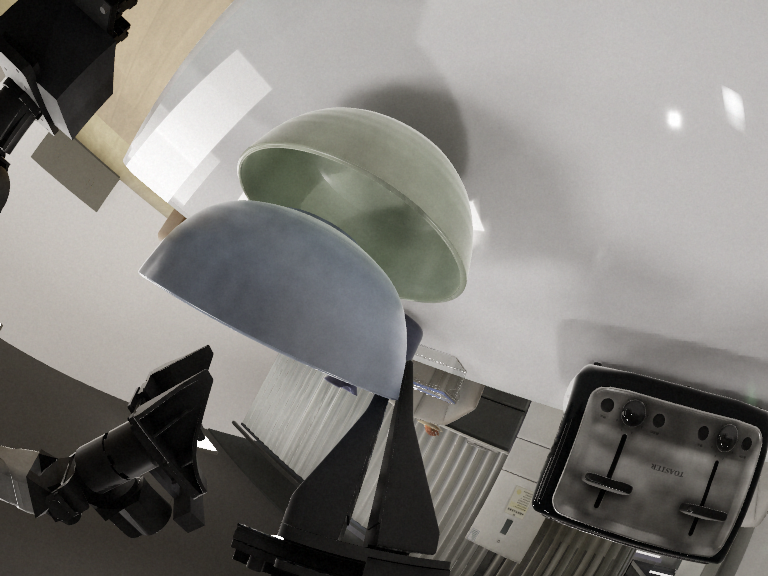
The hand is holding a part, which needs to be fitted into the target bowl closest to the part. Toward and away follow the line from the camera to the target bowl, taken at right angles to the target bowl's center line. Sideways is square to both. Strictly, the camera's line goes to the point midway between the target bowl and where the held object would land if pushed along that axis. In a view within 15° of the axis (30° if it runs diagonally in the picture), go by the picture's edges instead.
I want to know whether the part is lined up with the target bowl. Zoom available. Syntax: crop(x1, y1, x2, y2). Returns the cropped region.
crop(170, 50, 600, 480)
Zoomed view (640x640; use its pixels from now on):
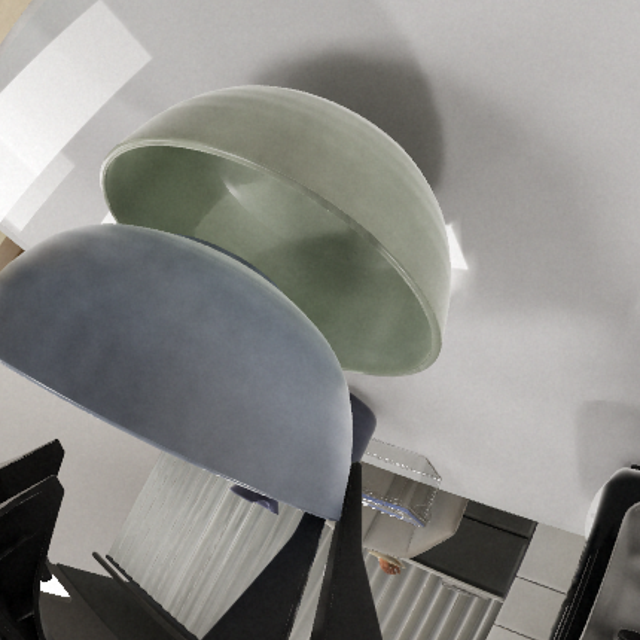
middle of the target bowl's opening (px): [258, 280]
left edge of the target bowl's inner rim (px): [104, 188]
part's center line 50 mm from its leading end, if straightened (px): [142, 409]
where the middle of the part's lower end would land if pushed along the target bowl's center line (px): [228, 264]
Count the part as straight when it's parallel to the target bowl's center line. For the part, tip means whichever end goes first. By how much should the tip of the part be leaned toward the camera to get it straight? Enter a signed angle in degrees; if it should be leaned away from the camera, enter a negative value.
2°
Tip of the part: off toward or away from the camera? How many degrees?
Away, 2°
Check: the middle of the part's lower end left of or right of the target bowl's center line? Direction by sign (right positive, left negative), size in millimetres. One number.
-11.7
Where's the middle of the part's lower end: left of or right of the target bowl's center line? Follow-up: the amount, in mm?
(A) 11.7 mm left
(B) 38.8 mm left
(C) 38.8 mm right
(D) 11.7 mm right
A
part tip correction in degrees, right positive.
3
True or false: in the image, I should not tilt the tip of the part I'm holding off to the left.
True
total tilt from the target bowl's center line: 3°
